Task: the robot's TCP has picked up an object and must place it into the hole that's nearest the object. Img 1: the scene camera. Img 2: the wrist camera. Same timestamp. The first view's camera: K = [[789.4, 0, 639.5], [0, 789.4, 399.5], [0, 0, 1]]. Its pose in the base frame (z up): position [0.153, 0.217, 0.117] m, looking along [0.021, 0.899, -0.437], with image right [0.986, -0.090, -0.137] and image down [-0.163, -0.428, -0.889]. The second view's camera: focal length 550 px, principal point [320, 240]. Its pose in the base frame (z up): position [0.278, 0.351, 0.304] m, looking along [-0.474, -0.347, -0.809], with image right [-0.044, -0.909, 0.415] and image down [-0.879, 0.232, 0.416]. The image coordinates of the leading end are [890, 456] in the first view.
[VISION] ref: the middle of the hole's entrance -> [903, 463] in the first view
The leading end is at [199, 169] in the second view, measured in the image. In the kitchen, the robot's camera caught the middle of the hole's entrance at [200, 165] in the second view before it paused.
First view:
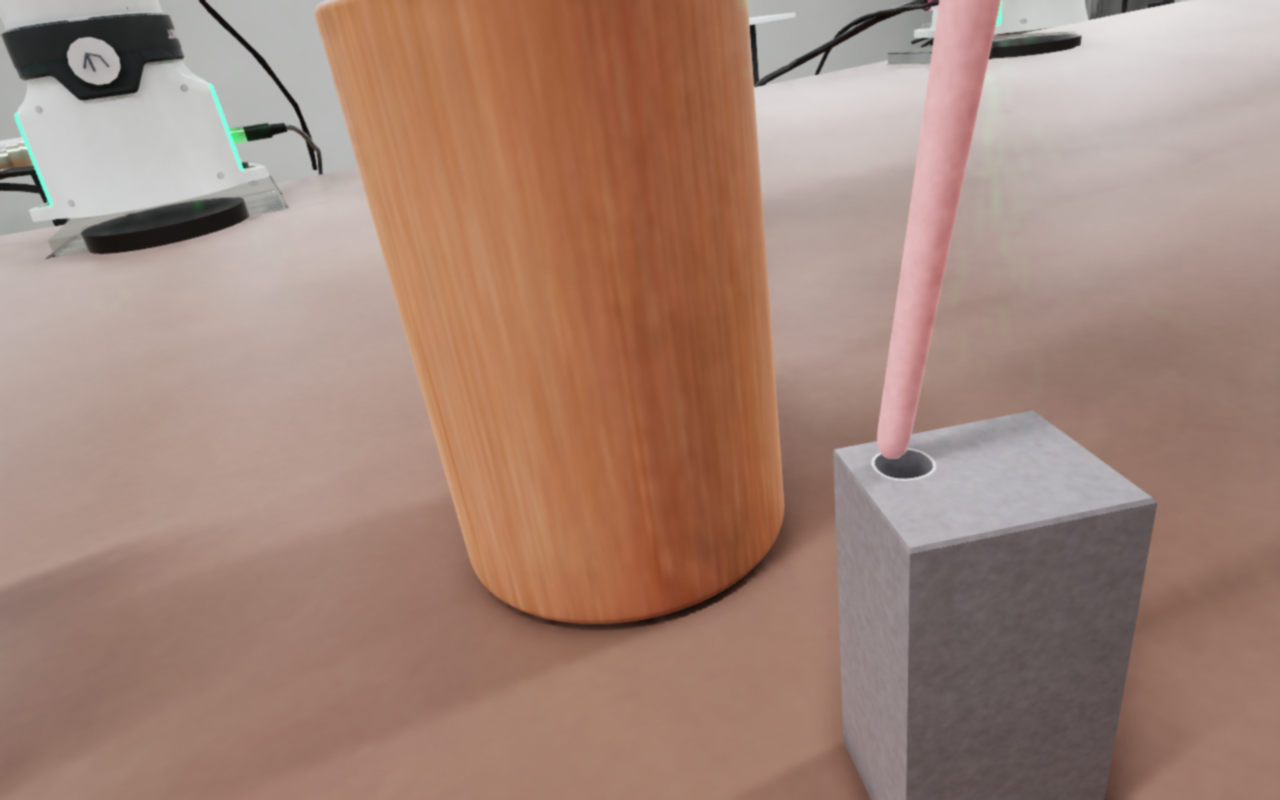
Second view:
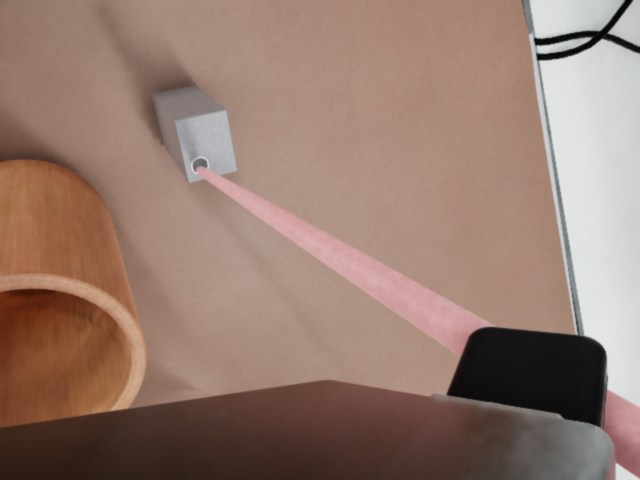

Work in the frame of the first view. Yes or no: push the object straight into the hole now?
No. Tilt the object's rear end 7.8° to the left and 2.1° further from the camera, pivoting on its leading end. Move the object 2 mm to the right. Then push it straight in.
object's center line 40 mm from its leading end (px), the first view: [943, 152]
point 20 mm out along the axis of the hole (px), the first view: [904, 325]
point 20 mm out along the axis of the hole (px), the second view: [211, 179]
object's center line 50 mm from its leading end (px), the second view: [237, 193]
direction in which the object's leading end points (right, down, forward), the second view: [-0.48, -0.29, 0.83]
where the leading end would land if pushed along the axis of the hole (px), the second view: [198, 168]
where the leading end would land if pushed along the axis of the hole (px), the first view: [890, 462]
